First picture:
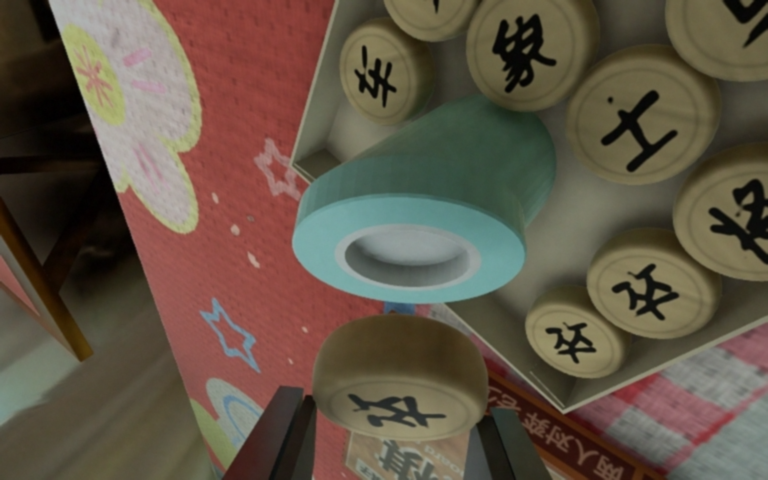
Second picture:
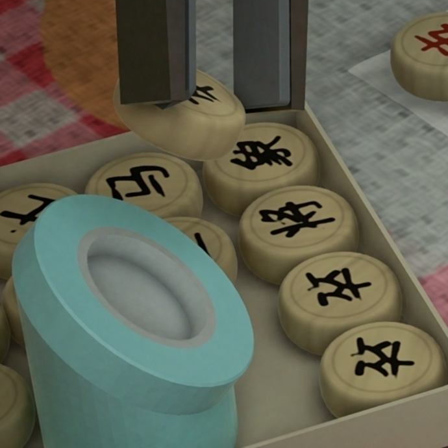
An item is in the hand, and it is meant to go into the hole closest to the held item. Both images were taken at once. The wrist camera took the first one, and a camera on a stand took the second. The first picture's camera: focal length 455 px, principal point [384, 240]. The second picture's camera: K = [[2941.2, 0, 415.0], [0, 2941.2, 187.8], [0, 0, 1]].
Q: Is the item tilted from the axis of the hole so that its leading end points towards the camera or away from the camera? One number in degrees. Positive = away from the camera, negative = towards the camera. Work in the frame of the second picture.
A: -7
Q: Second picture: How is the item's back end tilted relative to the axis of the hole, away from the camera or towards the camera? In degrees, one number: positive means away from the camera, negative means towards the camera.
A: 7
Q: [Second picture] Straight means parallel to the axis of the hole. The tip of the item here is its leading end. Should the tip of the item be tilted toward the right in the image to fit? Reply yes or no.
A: no
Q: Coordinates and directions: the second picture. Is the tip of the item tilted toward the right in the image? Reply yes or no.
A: yes
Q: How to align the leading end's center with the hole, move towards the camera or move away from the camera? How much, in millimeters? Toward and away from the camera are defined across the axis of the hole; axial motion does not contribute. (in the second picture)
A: towards, 11.0 mm
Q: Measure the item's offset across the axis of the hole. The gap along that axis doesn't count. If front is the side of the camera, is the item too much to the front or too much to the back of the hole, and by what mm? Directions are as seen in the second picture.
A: Too much to the back, 11.0 mm.
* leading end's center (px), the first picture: [401, 351]
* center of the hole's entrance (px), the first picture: [407, 261]
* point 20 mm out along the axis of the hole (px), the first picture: [402, 342]
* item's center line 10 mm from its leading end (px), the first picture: [397, 407]
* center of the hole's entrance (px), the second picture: [147, 286]
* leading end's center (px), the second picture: [168, 130]
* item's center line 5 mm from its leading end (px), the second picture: [178, 110]
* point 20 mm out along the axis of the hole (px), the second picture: [197, 224]
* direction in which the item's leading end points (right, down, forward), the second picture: [-0.43, 0.83, 0.35]
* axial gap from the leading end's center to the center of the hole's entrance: 27.7 mm
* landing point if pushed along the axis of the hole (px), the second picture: [101, 217]
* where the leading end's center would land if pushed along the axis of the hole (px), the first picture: [409, 217]
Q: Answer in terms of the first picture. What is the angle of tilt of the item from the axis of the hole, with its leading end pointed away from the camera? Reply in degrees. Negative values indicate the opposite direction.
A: 13
